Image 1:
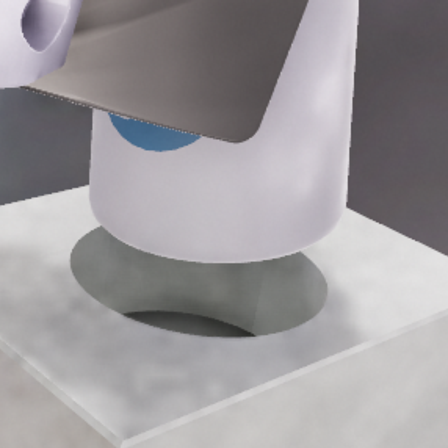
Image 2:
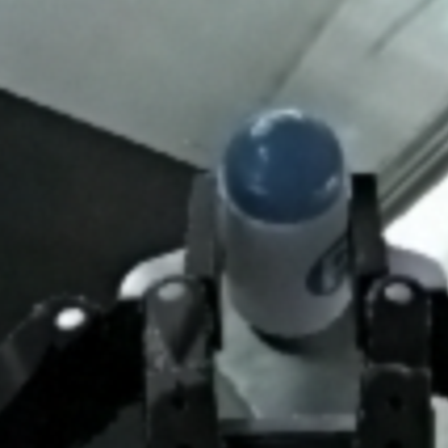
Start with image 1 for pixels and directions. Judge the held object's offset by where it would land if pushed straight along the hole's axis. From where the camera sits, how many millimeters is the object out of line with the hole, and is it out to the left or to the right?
0.9 mm, to the right
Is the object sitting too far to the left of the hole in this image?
No
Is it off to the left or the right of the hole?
right
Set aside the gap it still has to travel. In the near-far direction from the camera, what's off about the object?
It's too far from the camera.
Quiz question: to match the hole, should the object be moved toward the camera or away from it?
Toward it
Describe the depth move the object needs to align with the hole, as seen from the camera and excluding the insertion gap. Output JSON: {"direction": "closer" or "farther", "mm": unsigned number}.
{"direction": "closer", "mm": 5.3}
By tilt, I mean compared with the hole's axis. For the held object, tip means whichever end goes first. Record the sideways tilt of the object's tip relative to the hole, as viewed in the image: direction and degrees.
Right, 6°
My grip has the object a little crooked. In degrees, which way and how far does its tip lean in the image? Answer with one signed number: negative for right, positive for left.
-6°
